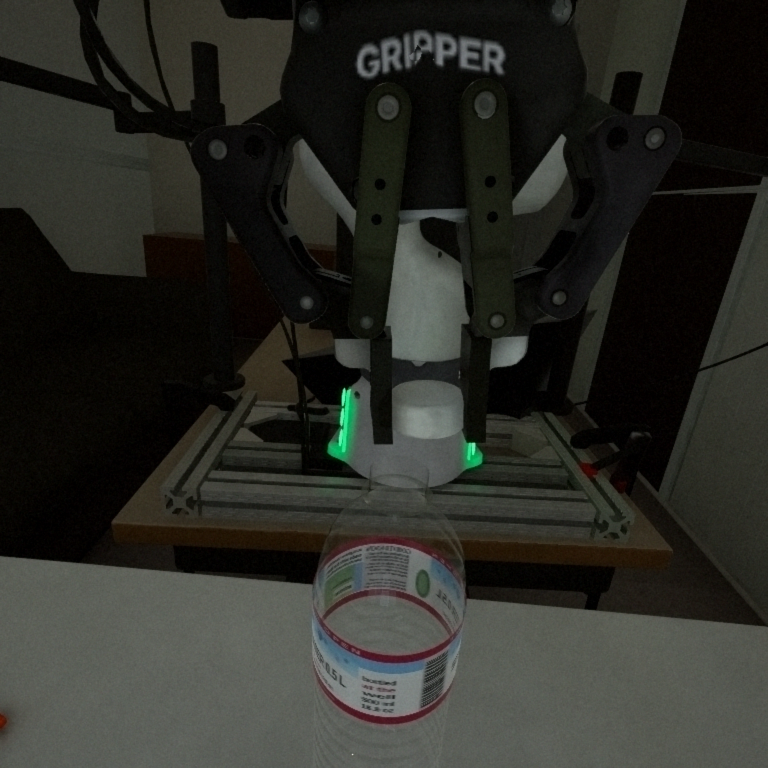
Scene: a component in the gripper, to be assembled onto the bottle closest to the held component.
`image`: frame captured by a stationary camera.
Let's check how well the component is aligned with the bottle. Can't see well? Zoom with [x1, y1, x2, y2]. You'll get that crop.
[340, 350, 490, 500]
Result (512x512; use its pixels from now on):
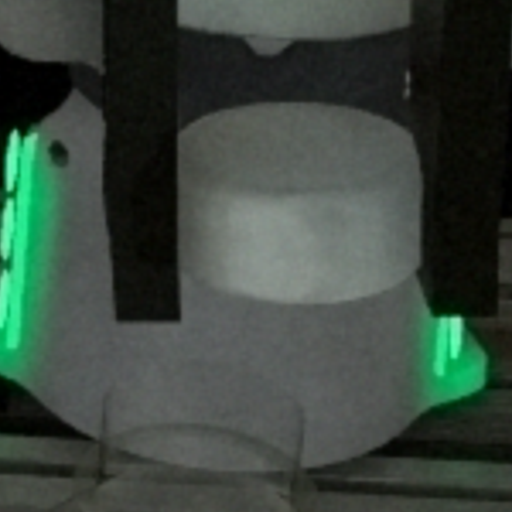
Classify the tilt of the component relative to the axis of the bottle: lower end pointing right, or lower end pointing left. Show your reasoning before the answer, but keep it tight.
Lower end at (294, 243)
10 mm back along its center line: (295, 158)
If it were straight, that would be at (304, 158)
The difference has a component of 8.8 px left
At about 9.5 px/mm, that's 8.8 / 9.5 = 0.9 mm
Its tail end leans asin(0.9 / 10) = 5° that way, so its lower end points right
So: right
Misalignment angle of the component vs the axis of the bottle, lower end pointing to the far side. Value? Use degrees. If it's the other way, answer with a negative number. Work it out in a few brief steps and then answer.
Lower end at (294, 243)
10 mm back along its center line: (295, 158)
If it were straight, that would be at (304, 158)
The difference has a component of 1.0 px to the near side
At about 3.47 px/mm, that's 1.0 / 3.47 = 0.3 mm
Its tail end leans asin(0.3 / 10) = 2° that way, so its lower end points to the far side
So: +2
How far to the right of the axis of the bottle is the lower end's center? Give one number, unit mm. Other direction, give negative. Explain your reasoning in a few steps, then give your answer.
Lower end at (294, 243), bottle at (204, 409)
Gap along the axis ≈ 19.4 mm
Pushed straight on, it lands at (275, 400)
Its miss has a component of 69.5 px right
Scale that way ≈ 9.02 px/mm
Offset = 69.5 / 9.02 = 7.7 mm
So: +7.7
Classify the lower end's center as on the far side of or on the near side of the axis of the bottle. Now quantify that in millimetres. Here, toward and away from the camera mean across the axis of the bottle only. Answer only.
far side, 4.0 mm
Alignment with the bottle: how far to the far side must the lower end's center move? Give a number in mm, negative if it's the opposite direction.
-4.0
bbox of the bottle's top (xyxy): [102, 359, 304, 466]
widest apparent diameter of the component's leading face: 264 px
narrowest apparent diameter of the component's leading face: 117 px
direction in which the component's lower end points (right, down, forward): [0.02, 0.93, 0.37]
